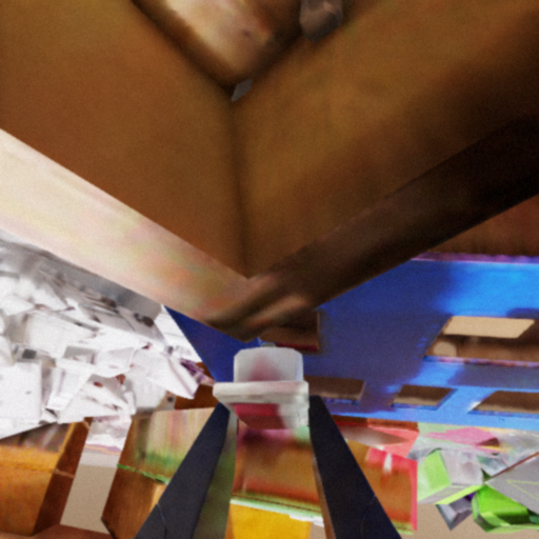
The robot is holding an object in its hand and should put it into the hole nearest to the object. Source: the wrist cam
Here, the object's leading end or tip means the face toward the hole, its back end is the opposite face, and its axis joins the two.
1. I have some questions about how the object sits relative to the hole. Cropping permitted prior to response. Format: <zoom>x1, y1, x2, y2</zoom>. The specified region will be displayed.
<zoom>190, 270, 400, 480</zoom>
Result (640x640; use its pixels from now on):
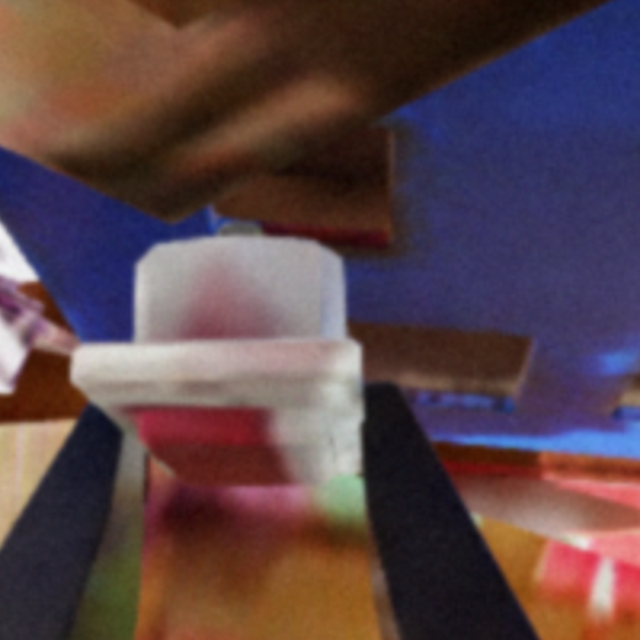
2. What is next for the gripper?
Tilt the object's back end 7 degrees to the left and 2 degrees nearer to the camera, pivoting on its leading end. Move the object 4 mm to the right and 4 mm nearer to the camera. Then push it straight in.
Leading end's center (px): (245, 247)
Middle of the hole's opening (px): (293, 186)
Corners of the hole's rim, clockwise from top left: (176, 112), (392, 126), (390, 247), (215, 234)
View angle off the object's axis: 73 degrees
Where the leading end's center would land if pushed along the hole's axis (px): (251, 197)
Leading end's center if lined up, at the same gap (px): (288, 238)
